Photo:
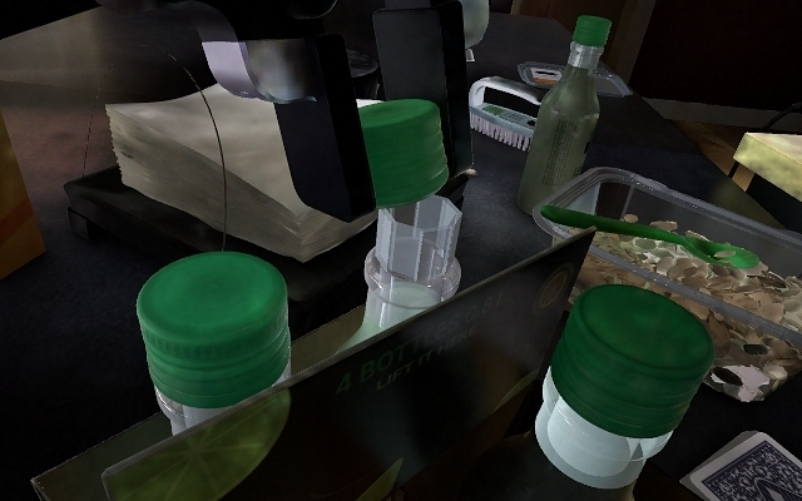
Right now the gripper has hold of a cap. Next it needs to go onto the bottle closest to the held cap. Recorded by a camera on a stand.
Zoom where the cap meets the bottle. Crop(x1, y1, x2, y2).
crop(300, 40, 550, 290)
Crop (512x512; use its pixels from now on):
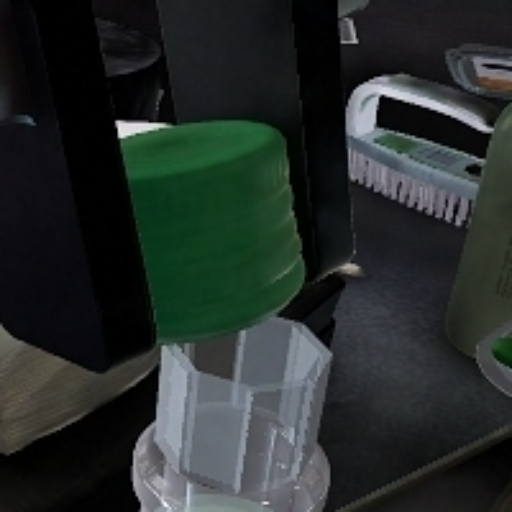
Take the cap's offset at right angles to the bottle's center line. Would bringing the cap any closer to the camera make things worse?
Yes
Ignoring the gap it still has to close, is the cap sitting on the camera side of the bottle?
Yes
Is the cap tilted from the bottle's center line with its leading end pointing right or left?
Right
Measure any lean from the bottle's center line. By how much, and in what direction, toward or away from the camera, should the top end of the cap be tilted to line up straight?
6° toward the camera
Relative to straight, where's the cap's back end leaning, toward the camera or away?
It's leaning away from the camera.
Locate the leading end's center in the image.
(196, 304)
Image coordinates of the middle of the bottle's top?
(247, 348)
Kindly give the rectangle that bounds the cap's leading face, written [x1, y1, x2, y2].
[88, 264, 305, 350]
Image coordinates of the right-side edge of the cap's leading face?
(305, 289)
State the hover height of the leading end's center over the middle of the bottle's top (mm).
6 mm
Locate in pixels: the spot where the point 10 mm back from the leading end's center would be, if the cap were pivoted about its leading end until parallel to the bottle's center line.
(204, 222)
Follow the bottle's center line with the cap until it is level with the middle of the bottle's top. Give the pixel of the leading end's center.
(191, 349)
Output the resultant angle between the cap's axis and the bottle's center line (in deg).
16 deg
